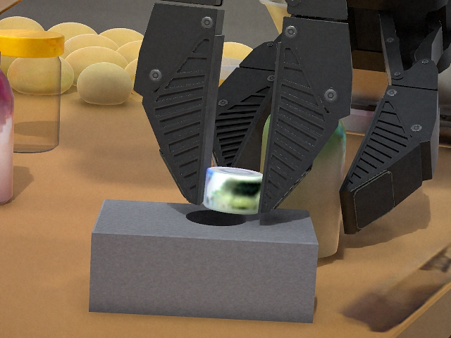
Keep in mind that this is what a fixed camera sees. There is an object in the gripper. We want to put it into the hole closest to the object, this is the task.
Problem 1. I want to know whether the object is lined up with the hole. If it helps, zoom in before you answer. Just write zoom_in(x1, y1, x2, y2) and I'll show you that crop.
zoom_in(140, 130, 300, 290)
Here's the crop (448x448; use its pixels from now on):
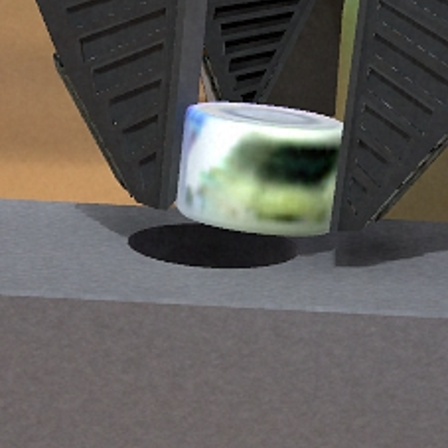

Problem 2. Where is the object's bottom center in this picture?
(255, 221)

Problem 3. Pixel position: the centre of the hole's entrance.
(213, 245)

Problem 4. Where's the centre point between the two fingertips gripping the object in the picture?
(258, 199)

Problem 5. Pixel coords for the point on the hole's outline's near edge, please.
(211, 268)

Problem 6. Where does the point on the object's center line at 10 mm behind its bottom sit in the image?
(264, 150)

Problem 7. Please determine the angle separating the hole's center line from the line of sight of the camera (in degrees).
75

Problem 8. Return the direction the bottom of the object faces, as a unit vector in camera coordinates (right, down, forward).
[-0.12, 0.98, 0.13]

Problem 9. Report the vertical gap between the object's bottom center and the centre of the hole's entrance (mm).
2.9

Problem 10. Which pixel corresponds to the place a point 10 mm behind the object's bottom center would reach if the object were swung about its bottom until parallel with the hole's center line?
(259, 151)

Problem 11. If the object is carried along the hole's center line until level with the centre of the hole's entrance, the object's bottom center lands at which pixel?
(254, 241)

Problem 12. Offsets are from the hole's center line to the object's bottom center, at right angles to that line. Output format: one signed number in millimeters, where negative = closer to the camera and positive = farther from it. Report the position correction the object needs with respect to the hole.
-3.6

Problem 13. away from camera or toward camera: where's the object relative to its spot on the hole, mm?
away from camera, 3.6 mm

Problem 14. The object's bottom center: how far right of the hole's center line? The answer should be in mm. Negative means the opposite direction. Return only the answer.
5.6

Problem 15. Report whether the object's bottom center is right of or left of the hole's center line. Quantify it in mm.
5.6 mm right

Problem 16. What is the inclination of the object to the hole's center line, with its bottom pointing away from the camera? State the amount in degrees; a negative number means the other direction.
-5

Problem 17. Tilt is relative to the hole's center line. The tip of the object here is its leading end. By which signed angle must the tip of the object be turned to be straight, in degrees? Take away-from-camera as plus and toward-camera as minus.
+5°

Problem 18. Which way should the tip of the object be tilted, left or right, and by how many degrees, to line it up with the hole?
Right, 4 degrees

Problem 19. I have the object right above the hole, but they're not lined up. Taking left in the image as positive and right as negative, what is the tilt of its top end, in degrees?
-4°
